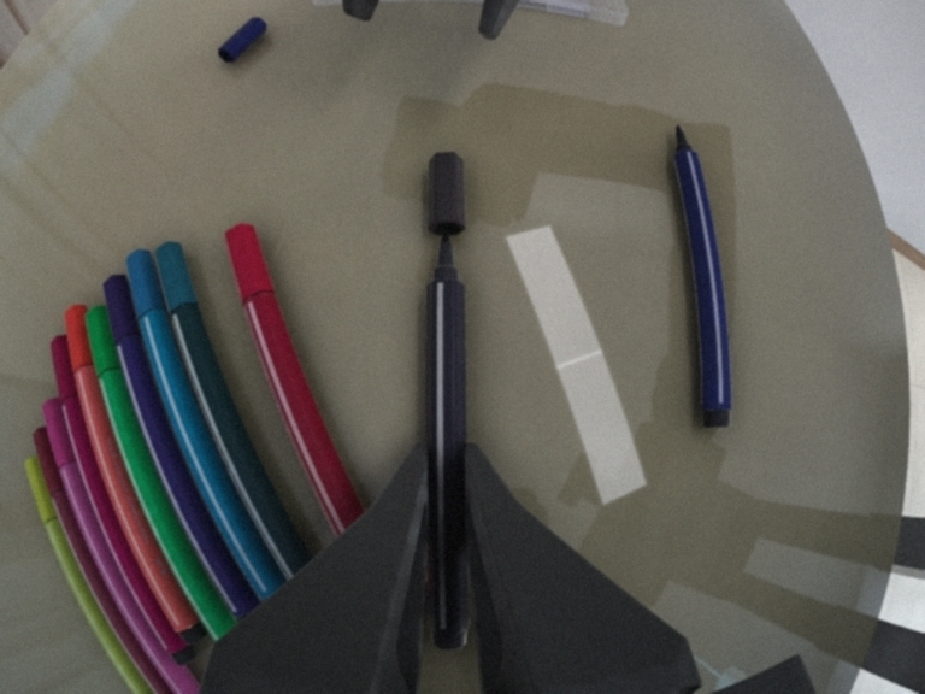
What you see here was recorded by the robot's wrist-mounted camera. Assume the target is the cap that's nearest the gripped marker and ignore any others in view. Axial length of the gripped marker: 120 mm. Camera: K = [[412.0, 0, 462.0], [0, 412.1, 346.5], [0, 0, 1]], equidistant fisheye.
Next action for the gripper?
It's lined up and straight, so guide it straight in.
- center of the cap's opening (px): [446, 228]
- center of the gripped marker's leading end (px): [445, 230]
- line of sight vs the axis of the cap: 62°
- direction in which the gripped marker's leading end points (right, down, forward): [-0.01, -0.97, 0.22]
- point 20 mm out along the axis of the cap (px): [447, 291]
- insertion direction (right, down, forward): [-0.02, -0.98, 0.20]
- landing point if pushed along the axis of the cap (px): [445, 227]
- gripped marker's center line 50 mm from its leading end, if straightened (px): [448, 399]
